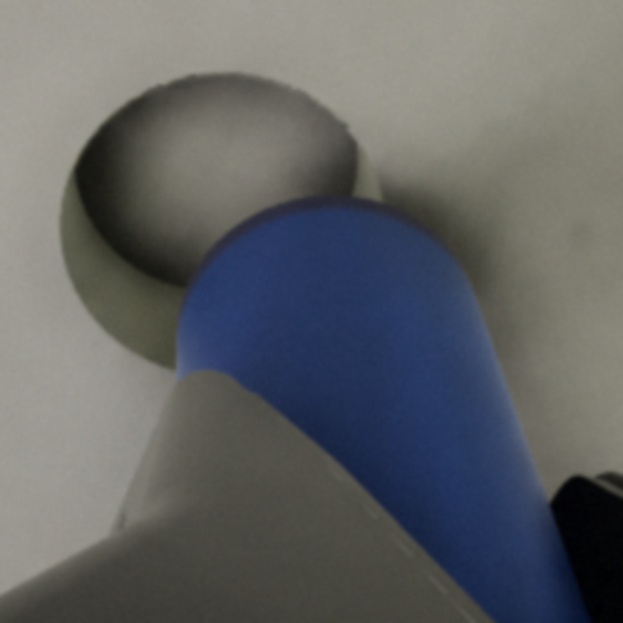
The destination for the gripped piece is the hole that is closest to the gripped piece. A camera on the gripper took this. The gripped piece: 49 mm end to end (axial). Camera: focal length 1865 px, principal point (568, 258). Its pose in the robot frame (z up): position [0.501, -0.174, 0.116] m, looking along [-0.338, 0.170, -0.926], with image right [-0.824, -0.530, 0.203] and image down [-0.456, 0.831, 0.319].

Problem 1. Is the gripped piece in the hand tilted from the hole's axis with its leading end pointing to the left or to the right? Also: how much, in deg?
Right, 1.5 degrees
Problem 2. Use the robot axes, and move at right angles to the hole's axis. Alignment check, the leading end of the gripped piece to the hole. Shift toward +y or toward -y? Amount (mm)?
-y, 1.9 mm
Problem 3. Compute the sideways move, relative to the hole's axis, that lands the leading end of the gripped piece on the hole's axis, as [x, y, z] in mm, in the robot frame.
[7.3, -1.9, 0.0]
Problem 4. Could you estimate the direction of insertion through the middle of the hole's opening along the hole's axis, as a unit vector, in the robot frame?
[0.00, 0.00, -1.00]
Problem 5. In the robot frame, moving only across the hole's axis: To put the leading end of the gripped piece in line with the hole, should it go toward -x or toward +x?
+x
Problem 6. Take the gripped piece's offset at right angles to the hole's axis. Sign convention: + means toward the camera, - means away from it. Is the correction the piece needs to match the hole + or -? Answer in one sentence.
The correction is +.
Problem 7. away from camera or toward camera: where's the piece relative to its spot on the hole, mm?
away from camera, 6.0 mm
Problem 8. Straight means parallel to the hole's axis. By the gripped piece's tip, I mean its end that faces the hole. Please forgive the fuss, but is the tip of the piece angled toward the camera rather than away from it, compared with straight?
Yes
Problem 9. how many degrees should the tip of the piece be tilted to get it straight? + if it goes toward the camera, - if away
-4.5°
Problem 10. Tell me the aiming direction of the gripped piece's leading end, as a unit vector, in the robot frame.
[0.03, -0.08, -1.00]
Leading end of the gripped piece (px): (328, 330)
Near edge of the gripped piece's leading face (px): (305, 193)
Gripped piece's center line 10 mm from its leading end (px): (343, 419)
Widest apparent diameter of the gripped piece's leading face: 302 px
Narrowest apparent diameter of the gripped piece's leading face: 268 px
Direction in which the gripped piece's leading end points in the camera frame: [-0.19, -0.40, 0.90]
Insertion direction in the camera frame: [-0.20, -0.32, 0.93]
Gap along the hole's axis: 2.0 mm
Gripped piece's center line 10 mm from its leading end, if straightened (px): (346, 403)
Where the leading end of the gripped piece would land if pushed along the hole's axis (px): (325, 318)
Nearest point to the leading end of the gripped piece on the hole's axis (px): (226, 240)
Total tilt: 4.8 degrees
